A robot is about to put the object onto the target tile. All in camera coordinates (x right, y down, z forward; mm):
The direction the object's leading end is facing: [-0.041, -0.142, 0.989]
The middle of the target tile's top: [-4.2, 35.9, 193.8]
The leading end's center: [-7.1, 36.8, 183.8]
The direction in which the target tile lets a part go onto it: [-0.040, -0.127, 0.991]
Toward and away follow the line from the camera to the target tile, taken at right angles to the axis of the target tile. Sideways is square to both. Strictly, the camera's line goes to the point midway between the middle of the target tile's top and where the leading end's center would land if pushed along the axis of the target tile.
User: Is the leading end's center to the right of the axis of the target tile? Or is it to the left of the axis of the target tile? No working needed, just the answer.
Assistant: Left
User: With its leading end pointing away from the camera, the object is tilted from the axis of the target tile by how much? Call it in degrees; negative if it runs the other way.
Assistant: -1
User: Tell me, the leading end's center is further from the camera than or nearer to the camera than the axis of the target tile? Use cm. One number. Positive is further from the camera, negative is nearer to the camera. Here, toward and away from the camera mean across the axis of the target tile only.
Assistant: -0.05
